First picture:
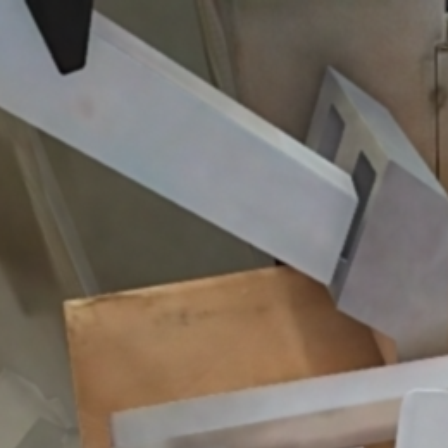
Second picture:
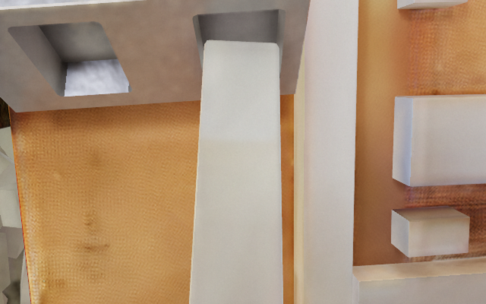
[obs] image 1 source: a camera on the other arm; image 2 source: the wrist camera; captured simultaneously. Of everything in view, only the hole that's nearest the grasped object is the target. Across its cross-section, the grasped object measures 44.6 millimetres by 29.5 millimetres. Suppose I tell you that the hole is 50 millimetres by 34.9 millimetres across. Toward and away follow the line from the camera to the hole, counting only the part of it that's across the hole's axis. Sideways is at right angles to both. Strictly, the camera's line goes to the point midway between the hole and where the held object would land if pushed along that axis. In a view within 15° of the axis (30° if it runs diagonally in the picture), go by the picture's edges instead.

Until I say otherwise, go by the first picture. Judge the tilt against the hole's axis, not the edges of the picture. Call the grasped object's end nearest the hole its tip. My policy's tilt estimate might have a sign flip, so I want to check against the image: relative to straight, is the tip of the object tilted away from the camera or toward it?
The tip is tilted toward the camera.
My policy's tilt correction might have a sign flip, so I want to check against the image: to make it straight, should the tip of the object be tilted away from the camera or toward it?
The tip should be tilted away from the camera.
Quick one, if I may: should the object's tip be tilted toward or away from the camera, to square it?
Away
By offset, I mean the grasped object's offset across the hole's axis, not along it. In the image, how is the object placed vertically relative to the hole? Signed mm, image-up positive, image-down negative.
-9.9 mm
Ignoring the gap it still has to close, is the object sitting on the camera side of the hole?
No
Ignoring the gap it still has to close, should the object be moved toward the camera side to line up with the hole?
Yes
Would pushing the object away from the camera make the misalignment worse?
Yes
